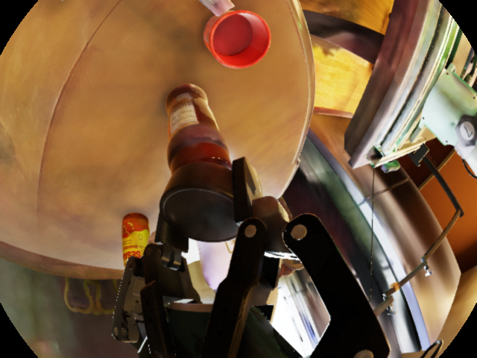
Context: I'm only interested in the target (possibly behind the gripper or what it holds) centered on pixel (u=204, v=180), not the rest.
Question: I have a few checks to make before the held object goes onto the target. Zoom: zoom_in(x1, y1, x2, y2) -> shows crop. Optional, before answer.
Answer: zoom_in(160, 140, 270, 250)
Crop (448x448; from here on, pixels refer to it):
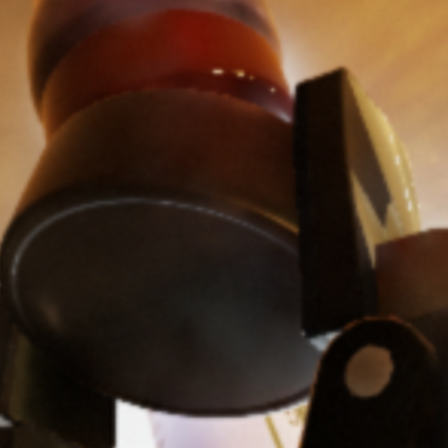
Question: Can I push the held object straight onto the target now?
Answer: No. Tilt the held object's tail end 20° to the right and 15° further from the camera, pivoting on its leading end. Then guide it straight on.
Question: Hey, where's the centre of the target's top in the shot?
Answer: (181, 163)
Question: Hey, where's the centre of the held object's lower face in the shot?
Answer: (197, 224)
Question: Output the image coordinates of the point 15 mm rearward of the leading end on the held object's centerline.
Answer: (179, 302)
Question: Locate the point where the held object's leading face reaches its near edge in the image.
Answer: (178, 82)
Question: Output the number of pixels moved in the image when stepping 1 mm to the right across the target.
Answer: 6.3
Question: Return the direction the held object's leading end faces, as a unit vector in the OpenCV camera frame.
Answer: [0.05, -0.64, 0.77]
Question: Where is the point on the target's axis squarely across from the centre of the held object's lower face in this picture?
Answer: (198, 225)
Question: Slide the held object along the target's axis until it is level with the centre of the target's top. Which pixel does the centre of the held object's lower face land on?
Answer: (180, 161)
